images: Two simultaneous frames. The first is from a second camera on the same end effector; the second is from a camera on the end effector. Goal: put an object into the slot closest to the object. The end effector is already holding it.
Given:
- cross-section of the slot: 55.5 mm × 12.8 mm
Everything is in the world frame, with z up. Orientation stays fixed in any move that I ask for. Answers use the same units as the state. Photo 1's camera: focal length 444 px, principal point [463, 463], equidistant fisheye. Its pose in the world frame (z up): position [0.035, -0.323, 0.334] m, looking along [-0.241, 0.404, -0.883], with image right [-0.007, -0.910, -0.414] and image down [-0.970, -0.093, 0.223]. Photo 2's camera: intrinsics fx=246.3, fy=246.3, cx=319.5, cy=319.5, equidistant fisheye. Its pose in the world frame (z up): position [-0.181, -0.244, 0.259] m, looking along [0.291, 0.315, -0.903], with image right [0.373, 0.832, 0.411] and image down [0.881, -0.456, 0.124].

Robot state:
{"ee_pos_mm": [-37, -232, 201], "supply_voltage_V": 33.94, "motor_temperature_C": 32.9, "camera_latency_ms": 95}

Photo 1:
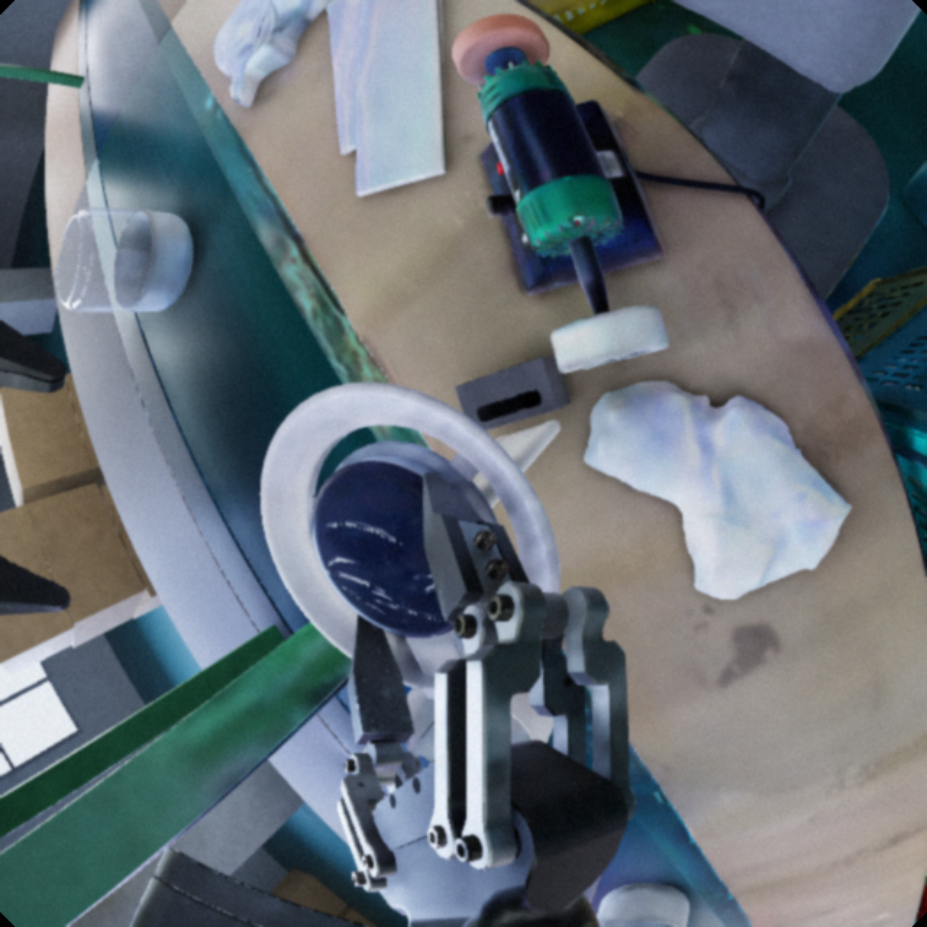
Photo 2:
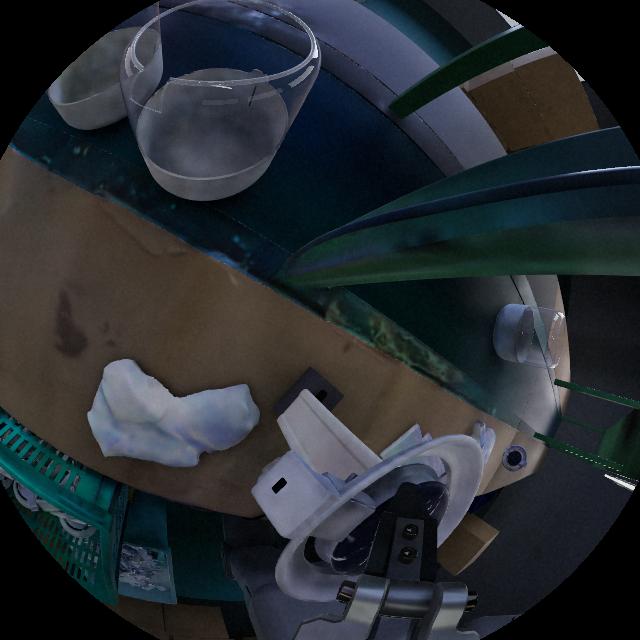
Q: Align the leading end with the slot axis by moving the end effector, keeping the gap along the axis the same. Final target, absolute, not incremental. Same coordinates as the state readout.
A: [-17, -213, 201]
